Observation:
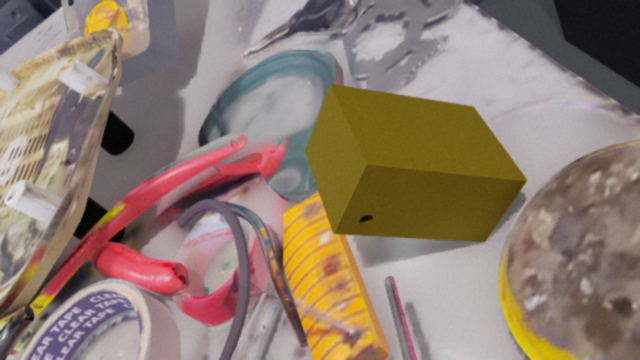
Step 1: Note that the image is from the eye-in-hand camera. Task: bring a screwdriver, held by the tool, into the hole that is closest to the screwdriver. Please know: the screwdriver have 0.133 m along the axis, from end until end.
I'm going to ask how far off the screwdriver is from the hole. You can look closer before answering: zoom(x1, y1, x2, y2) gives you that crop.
zoom(300, 160, 500, 360)
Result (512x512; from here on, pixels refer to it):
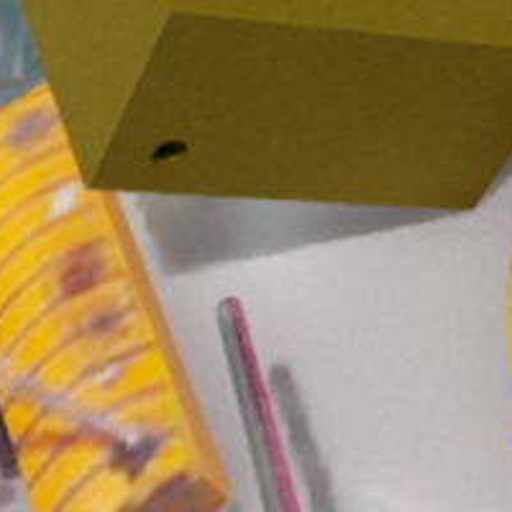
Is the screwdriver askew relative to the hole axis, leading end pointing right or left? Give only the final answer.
Right
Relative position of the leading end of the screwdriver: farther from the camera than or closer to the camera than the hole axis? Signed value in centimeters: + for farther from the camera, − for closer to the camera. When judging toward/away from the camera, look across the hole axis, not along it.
0.80
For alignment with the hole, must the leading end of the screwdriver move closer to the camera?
Yes
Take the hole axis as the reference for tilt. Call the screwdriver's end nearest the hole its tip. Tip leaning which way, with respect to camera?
Away from the camera.
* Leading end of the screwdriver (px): [227, 307]
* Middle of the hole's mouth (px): [169, 153]
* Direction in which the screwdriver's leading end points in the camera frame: [-0.09, -0.47, 0.88]
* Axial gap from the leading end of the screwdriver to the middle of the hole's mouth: 2.26 cm
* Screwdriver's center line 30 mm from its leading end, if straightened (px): [305, 497]
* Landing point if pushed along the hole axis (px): [178, 188]
